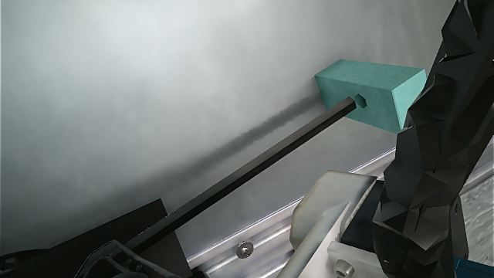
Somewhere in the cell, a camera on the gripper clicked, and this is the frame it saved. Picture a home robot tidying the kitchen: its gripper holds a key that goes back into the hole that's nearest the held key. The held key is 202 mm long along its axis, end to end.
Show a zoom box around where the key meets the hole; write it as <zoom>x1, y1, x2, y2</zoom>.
<zoom>310, 70, 410, 170</zoom>
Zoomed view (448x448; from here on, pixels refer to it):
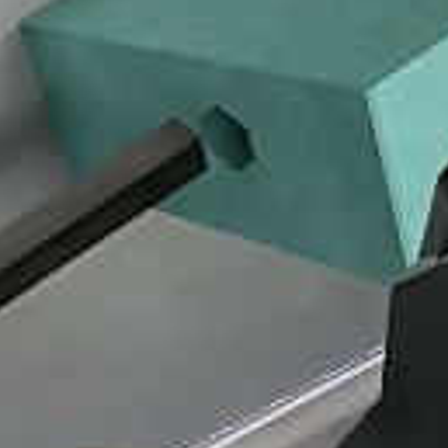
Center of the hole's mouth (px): (227, 139)
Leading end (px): (183, 147)
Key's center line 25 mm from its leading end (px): (32, 248)
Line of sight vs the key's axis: 59°
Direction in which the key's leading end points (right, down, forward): [0.82, -0.52, 0.25]
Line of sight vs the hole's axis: 58°
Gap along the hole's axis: 4.8 mm
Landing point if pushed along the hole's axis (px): (212, 128)
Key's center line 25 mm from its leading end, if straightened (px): (30, 247)
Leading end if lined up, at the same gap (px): (198, 157)

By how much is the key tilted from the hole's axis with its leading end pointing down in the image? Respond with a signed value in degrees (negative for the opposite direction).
0

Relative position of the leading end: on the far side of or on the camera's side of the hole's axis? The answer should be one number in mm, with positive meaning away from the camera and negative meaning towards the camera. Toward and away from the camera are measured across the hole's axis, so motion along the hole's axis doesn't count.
+1.6

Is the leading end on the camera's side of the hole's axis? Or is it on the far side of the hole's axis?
Far side
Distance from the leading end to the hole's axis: 2.7 mm
